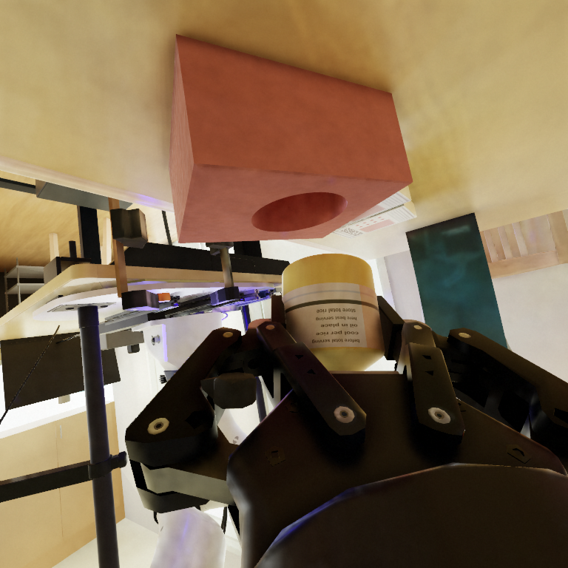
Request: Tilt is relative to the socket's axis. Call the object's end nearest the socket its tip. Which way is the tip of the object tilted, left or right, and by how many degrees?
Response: Right, 6 degrees
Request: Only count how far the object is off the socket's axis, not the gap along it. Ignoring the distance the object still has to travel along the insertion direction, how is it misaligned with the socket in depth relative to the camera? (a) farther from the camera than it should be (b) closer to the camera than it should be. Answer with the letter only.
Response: a
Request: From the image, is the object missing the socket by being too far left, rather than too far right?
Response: No
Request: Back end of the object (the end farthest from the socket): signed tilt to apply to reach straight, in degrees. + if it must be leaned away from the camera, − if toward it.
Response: 17°
